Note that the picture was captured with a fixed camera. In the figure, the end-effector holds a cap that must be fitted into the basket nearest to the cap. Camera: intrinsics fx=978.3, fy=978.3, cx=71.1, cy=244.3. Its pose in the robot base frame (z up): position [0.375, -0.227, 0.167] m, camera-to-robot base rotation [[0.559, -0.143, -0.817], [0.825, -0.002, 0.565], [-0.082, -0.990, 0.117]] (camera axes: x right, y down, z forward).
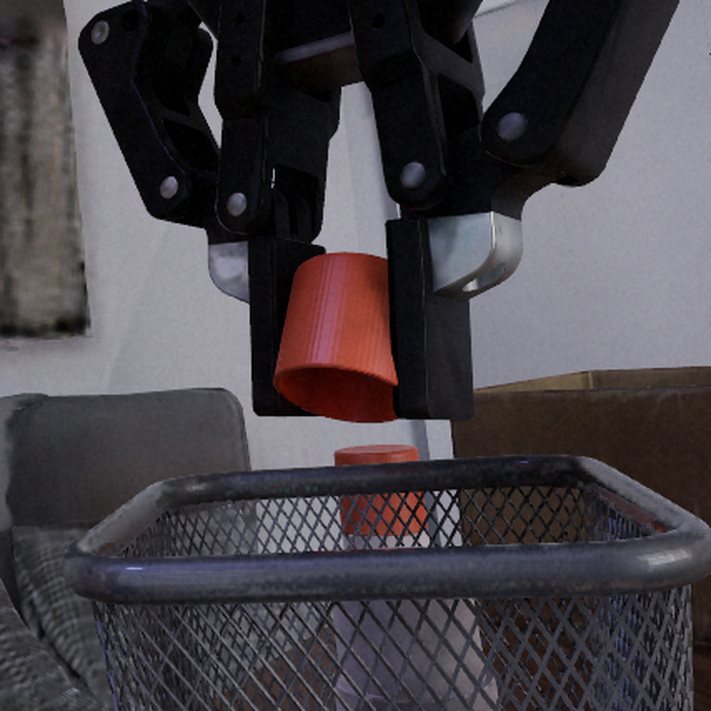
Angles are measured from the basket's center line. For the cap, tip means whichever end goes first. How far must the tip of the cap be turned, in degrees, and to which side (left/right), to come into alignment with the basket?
13 degrees, right
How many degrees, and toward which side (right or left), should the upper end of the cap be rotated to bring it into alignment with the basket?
13° to the left
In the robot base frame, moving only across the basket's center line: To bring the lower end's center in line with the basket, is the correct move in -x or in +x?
+x
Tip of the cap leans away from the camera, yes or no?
No
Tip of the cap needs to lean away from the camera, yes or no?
Yes
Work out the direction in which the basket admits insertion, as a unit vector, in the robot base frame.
[0.00, 0.00, -1.00]
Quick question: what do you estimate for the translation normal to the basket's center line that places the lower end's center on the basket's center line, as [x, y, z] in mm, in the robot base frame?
[0.8, 0.1, 0.0]
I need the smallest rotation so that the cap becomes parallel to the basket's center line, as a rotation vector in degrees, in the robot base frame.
[29, 7, 0]
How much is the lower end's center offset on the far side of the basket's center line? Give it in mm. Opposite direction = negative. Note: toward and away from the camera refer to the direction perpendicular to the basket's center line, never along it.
0
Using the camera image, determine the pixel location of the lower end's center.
[341, 395]
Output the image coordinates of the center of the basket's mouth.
[357, 501]
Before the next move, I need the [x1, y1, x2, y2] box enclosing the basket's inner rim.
[66, 460, 702, 558]
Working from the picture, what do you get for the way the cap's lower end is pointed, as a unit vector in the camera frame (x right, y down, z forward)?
[-0.27, 0.84, -0.47]
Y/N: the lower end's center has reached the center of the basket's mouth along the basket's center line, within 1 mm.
No
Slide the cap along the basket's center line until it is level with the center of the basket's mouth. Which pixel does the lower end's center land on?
[353, 501]
